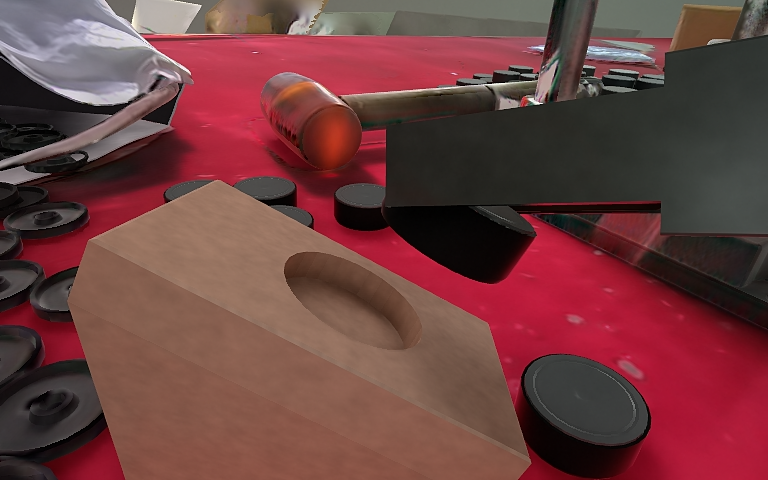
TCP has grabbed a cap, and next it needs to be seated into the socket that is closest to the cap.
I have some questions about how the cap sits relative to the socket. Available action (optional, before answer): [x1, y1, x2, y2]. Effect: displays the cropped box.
[180, 50, 600, 470]
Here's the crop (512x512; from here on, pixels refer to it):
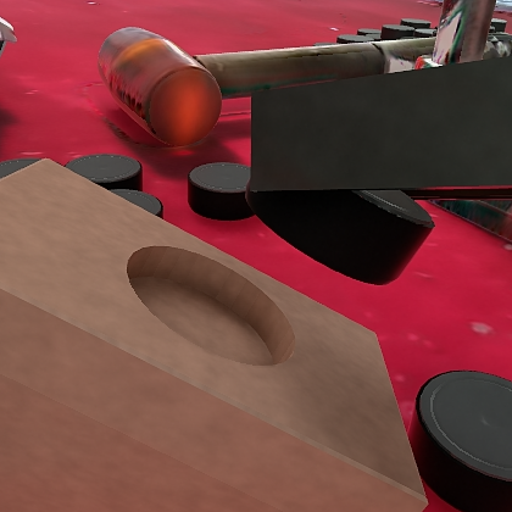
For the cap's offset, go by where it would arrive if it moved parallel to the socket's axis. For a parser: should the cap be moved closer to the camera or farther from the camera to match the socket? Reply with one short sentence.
It should be moved closer to the camera.
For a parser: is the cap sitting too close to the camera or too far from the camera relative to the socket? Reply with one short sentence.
It is too far from the camera.
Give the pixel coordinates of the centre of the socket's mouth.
(214, 300)
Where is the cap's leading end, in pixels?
(318, 234)
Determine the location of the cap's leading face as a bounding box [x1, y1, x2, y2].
[242, 188, 394, 287]
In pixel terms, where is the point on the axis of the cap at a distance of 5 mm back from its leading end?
(331, 213)
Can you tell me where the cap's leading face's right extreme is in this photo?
(394, 279)
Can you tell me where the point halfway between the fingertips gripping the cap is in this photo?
(315, 155)
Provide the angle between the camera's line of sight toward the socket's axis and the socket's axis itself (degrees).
65
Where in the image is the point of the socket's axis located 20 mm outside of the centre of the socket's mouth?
(263, 216)
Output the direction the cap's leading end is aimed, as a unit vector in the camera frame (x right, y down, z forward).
[-0.47, 0.82, 0.31]
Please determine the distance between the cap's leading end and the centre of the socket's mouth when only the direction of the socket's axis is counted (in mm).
21
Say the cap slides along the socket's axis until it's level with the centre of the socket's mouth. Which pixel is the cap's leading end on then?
(267, 315)
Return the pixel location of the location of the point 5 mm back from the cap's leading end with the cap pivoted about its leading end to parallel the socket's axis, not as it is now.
(332, 213)
